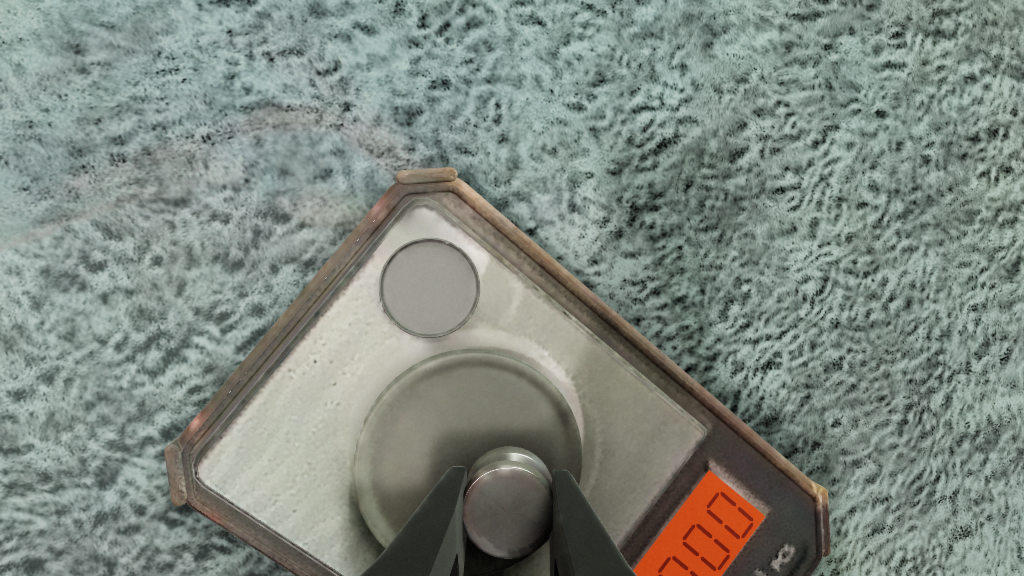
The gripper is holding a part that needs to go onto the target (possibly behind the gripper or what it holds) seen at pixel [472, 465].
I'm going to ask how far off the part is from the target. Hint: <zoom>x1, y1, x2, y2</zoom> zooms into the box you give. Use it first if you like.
<zoom>290, 76, 790, 576</zoom>
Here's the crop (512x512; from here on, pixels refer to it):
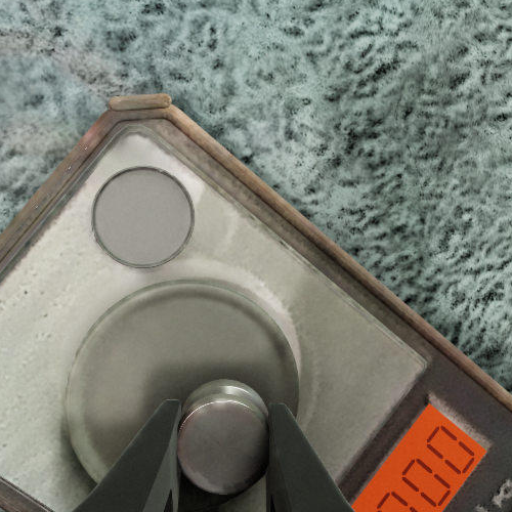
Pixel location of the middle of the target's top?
(186, 399)
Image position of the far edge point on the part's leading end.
(239, 463)
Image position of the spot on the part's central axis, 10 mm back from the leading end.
(223, 445)
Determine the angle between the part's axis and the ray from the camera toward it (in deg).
22 deg
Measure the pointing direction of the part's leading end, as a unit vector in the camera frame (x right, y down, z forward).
[0.02, -0.05, 1.00]
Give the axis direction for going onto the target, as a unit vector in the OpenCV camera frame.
[-0.18, -0.06, 0.98]
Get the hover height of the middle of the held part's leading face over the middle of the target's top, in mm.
3.5 mm
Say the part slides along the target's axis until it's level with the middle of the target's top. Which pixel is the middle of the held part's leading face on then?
(221, 414)
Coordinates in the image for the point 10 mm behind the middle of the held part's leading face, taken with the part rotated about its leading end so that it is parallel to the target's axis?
(235, 445)
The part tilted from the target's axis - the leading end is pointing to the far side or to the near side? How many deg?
far side, 5 deg
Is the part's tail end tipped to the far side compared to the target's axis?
no
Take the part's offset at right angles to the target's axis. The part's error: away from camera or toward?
Away from the camera.
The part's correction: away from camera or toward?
Toward the camera.
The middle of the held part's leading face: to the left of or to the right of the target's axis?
right
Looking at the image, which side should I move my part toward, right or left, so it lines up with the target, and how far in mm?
Left, 5.3 mm
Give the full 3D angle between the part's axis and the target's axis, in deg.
12 deg
